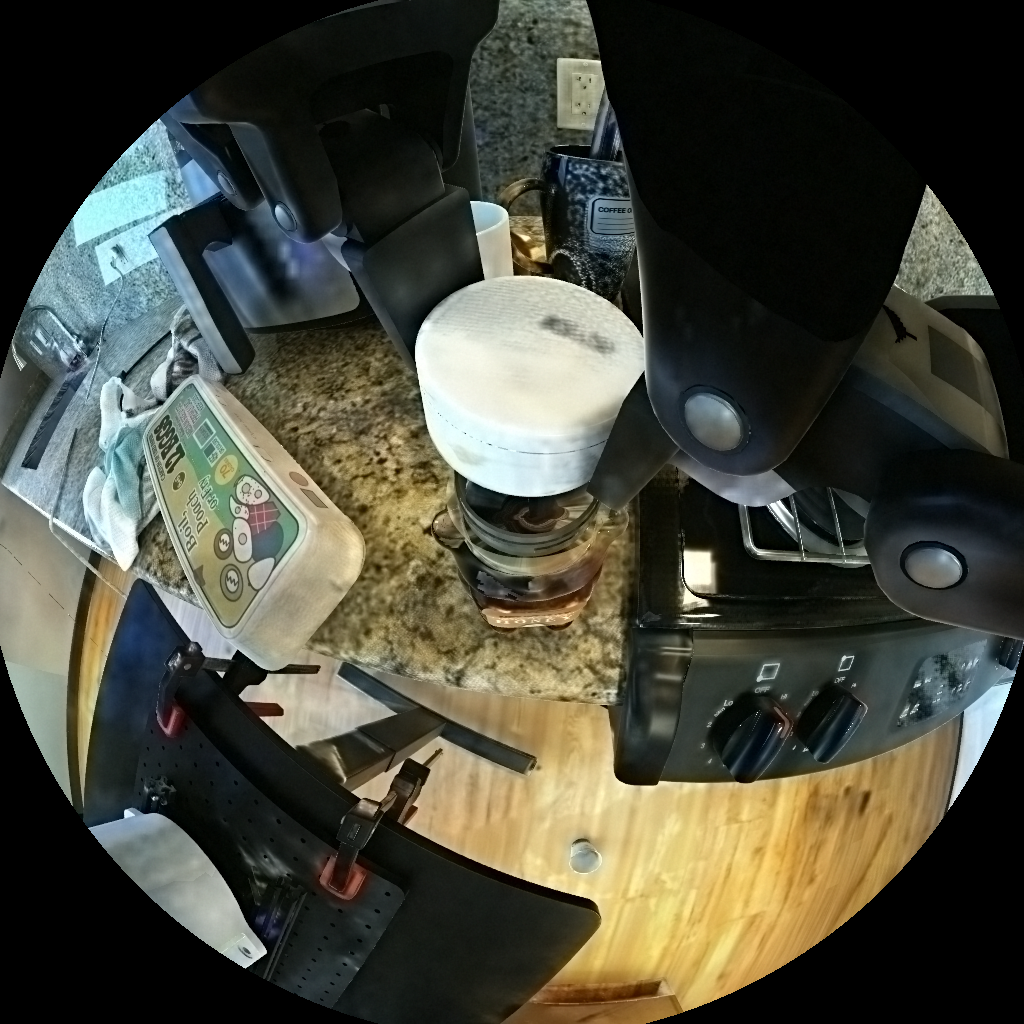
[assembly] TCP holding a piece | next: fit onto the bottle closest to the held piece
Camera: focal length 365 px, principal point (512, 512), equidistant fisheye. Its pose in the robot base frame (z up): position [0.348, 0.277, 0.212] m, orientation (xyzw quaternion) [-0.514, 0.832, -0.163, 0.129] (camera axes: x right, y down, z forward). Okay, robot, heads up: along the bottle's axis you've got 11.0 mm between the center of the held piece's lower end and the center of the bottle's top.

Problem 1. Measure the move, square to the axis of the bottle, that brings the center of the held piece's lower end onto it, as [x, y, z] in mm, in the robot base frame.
[-7.3, 3.3, 0.0]
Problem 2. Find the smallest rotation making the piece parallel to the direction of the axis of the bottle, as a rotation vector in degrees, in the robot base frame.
[-4, 6, 0]
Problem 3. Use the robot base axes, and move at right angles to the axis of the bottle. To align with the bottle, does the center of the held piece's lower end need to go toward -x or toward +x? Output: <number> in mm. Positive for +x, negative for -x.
-7
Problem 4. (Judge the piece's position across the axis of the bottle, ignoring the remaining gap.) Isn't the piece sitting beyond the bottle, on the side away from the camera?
Yes
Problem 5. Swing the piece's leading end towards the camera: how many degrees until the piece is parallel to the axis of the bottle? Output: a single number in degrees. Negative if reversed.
3
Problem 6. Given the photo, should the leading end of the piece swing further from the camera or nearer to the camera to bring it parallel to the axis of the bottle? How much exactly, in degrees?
3 degrees nearer
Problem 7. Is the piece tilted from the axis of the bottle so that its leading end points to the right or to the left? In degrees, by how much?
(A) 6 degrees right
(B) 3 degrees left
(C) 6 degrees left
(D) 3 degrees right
C
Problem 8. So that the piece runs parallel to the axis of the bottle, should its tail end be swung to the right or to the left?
left
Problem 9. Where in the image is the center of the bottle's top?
(529, 466)
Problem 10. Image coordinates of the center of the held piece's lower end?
(526, 405)
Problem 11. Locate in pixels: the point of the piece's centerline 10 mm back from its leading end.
(531, 372)
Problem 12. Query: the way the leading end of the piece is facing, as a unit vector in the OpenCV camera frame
[-0.06, 0.35, 0.93]
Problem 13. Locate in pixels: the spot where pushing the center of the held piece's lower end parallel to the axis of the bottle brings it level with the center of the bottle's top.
(527, 436)
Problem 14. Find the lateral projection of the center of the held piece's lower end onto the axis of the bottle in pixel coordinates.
(528, 436)
